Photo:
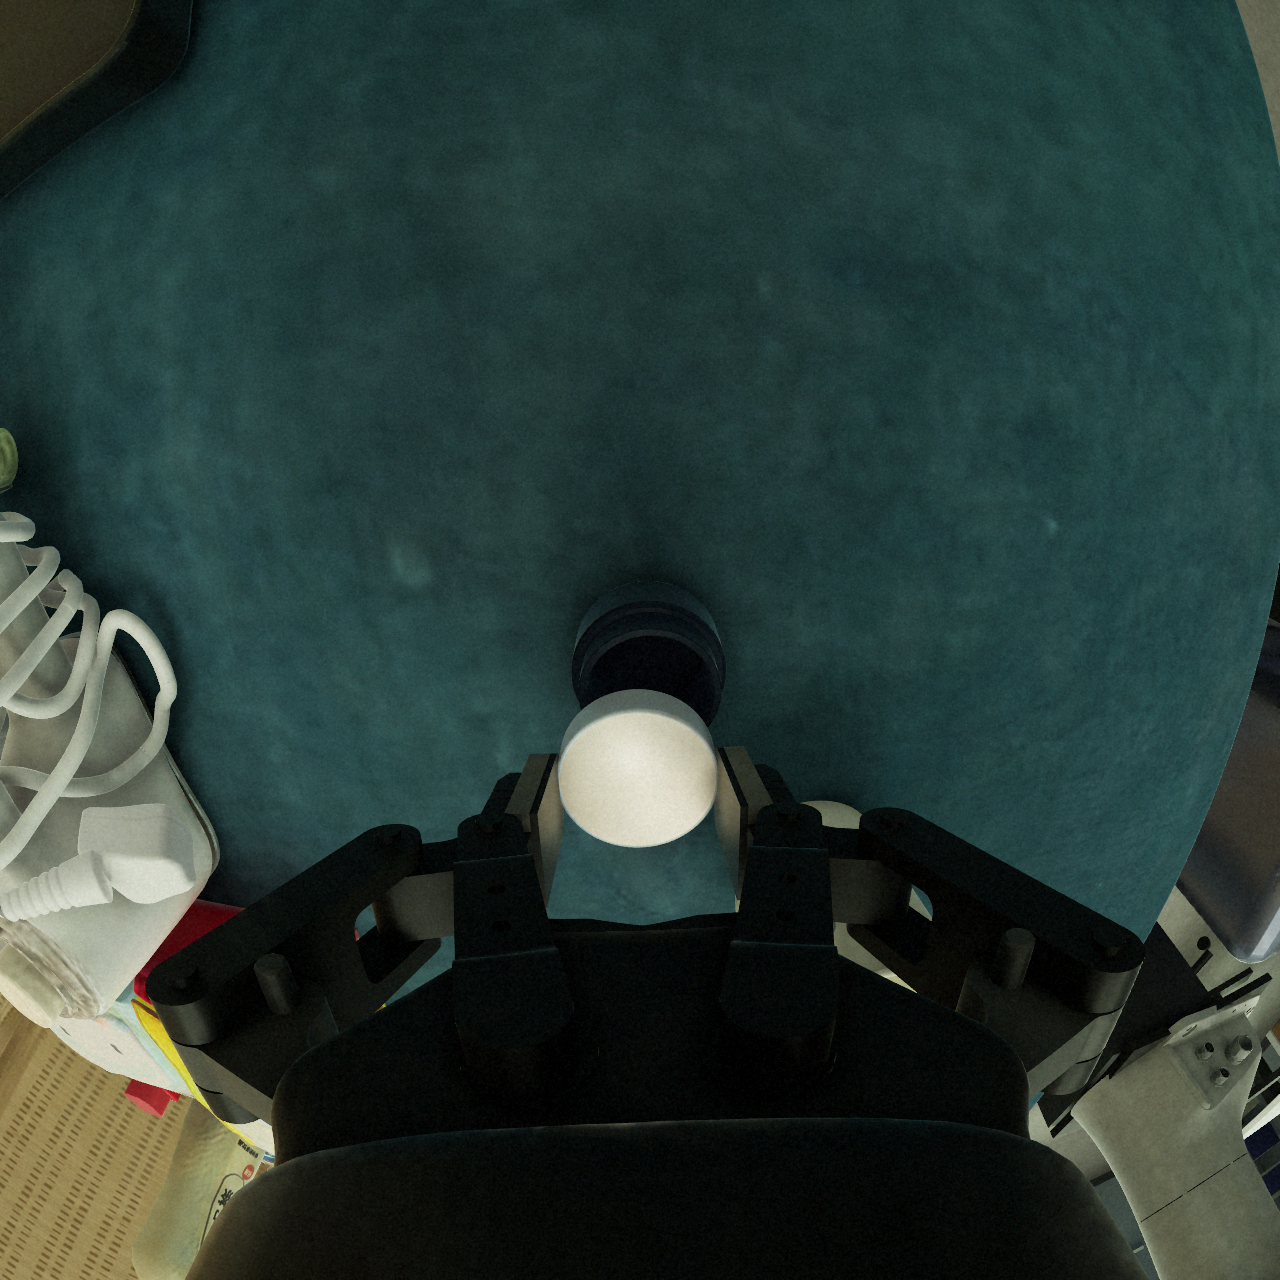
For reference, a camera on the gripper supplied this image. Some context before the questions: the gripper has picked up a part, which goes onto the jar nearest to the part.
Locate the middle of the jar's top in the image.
(650, 695)

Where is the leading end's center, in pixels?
(637, 759)

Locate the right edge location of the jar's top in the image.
(722, 692)

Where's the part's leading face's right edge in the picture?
(714, 756)

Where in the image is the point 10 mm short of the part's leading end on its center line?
(638, 779)

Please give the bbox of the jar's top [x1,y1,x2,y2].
[578, 628, 721, 755]

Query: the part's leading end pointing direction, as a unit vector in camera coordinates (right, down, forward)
[-0.02, -0.32, 0.95]

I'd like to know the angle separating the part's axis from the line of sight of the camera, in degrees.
30

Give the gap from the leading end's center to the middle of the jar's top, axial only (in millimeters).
3

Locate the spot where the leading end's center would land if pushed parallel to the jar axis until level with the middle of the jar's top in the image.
(637, 754)

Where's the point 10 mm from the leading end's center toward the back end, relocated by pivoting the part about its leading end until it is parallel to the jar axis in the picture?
(637, 781)

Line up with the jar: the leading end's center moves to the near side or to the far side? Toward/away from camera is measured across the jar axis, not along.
near side

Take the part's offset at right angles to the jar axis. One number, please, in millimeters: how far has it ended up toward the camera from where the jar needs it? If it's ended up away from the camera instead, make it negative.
-17 mm

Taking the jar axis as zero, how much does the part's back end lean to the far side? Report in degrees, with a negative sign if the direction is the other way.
-4

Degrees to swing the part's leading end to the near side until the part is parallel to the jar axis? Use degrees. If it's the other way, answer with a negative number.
4
